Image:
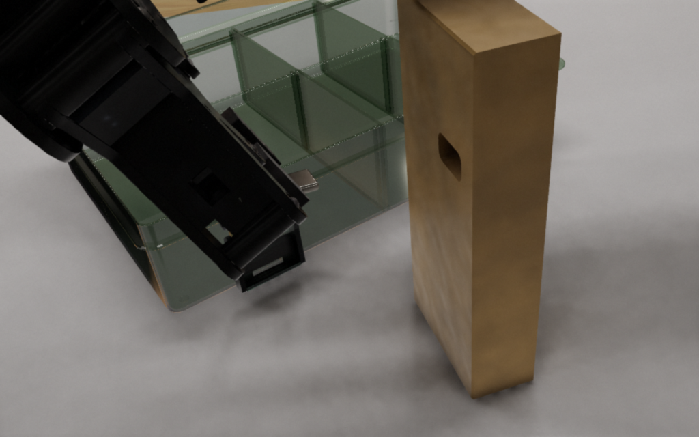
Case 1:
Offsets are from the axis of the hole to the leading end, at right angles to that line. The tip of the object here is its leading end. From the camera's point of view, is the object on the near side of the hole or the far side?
The far side.

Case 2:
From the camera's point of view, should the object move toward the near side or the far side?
Toward the near side.

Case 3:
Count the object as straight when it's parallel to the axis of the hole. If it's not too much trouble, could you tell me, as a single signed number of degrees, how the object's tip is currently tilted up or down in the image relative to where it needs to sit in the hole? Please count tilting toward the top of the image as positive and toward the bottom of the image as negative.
+1.9°

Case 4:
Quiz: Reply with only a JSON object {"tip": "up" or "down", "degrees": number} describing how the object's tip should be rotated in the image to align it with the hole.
{"tip": "down", "degrees": 1.9}

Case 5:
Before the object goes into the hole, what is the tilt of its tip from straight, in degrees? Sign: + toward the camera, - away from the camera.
-7.5°

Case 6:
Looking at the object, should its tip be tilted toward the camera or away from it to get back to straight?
toward

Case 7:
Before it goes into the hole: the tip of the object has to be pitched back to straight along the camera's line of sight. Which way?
Toward the lens

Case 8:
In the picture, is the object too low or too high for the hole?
It's too high in the picture.

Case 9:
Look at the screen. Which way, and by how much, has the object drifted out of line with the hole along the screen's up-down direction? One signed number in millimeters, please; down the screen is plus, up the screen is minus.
-3 mm
